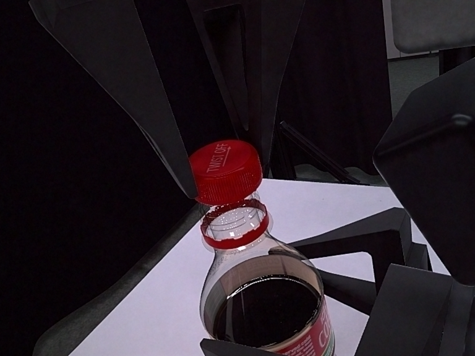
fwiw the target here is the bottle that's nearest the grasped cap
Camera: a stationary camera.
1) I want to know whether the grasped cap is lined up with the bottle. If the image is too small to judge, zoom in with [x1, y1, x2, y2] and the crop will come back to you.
[170, 110, 300, 240]
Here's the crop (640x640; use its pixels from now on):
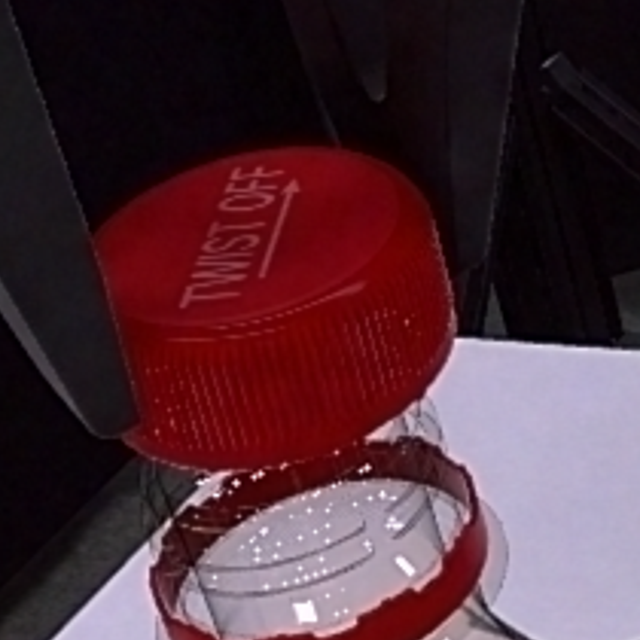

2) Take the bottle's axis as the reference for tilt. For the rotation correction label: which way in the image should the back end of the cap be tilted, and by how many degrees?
Left, 3°

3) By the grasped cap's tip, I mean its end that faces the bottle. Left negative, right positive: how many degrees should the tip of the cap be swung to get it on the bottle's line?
3°

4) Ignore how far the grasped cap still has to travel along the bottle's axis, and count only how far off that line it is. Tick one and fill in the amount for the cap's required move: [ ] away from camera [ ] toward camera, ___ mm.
Away from camera, 1.7 mm

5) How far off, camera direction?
1.7 mm too close to the camera.

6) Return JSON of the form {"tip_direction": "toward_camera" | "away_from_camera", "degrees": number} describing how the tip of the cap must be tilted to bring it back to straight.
{"tip_direction": "toward_camera", "degrees": 7}

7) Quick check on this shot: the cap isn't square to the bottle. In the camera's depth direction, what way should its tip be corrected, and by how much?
Toward the camera, 7°
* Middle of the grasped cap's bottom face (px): (279, 359)
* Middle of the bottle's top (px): (274, 428)
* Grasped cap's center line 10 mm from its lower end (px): (251, 259)
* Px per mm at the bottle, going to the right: 11.7
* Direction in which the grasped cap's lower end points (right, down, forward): [0.21, 0.80, 0.56]
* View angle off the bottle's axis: 61 deg
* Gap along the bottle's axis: 7.0 mm
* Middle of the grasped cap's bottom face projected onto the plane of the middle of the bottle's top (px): (303, 428)
